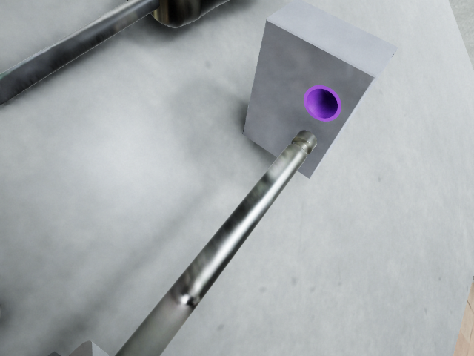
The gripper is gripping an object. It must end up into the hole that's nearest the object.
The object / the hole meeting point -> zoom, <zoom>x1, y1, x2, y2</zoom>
<zoom>230, 60, 390, 220</zoom>
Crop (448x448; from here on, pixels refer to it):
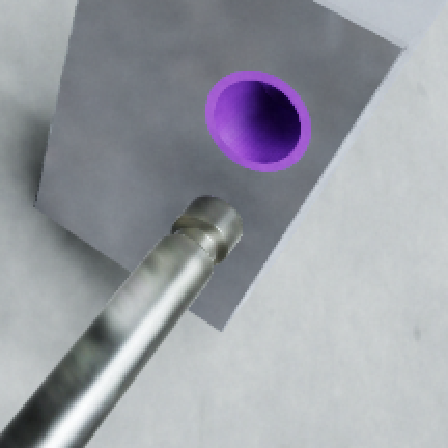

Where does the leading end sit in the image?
[215, 219]

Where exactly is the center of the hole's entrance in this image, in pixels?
[256, 123]

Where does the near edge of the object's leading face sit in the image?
[231, 202]

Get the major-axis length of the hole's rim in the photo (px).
92

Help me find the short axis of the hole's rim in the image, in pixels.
77

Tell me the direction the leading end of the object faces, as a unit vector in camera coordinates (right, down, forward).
[0.58, -0.65, 0.49]

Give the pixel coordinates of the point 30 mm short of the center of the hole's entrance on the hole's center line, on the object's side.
[129, 263]

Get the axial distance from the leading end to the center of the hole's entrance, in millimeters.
8

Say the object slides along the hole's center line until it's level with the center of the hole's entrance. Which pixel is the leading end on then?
[244, 185]

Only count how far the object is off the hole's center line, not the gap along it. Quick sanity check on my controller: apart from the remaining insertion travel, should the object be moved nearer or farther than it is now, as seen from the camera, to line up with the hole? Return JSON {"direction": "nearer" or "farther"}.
{"direction": "nearer"}

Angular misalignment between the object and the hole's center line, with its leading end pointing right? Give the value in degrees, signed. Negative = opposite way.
-2

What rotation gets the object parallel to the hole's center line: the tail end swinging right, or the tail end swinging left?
left
